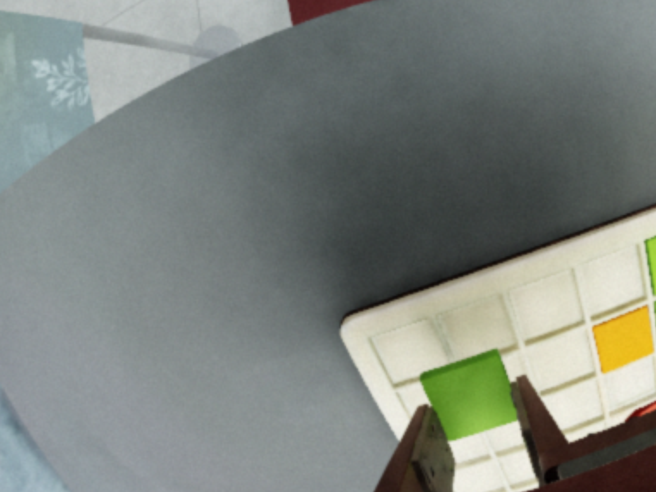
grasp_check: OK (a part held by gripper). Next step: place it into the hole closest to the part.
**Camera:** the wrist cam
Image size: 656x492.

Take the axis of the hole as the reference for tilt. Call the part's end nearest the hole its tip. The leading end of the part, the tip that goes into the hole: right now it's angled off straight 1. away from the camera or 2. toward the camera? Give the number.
1
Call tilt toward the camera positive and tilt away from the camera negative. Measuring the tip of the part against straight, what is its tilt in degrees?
-8°
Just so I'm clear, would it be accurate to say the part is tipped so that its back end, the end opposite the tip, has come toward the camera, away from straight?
Yes
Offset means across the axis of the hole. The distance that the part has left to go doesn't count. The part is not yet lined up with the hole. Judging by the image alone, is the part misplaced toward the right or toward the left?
Toward the left
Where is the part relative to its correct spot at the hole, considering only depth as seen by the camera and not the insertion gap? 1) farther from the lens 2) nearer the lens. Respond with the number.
1
